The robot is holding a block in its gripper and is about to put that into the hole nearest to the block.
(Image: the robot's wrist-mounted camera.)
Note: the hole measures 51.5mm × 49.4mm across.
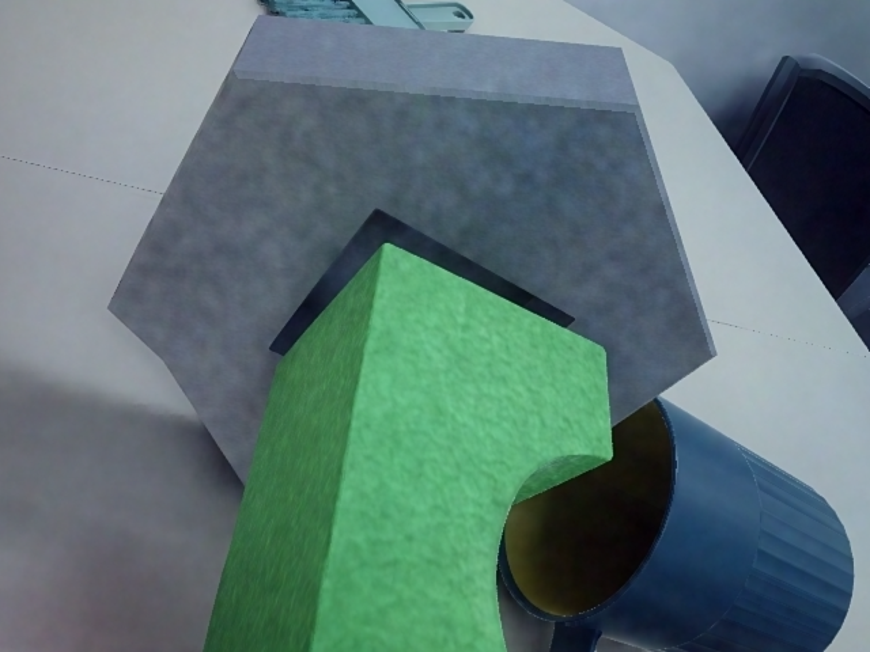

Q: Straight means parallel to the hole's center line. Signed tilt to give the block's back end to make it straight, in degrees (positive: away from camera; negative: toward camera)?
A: -9°
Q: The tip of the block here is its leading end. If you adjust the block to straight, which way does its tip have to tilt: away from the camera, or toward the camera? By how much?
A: Away from the camera, 9 degrees
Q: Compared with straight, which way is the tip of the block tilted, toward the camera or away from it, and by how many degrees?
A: Toward the camera, 9°
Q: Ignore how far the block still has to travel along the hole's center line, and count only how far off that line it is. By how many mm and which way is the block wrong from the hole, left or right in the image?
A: 3.7 mm right
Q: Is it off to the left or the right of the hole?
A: right
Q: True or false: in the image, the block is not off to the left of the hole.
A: True
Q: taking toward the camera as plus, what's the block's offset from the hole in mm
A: +7.9 mm
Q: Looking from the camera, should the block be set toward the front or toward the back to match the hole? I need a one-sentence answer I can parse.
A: It should be set toward the back.
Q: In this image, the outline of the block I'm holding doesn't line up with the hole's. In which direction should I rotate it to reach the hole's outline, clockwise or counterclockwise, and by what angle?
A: Clockwise, 2°.
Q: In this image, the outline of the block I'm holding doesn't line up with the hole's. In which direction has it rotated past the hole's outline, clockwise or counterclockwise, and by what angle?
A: Counterclockwise, 2°.
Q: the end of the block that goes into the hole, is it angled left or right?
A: right
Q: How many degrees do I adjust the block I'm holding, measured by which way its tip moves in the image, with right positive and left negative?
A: -3°
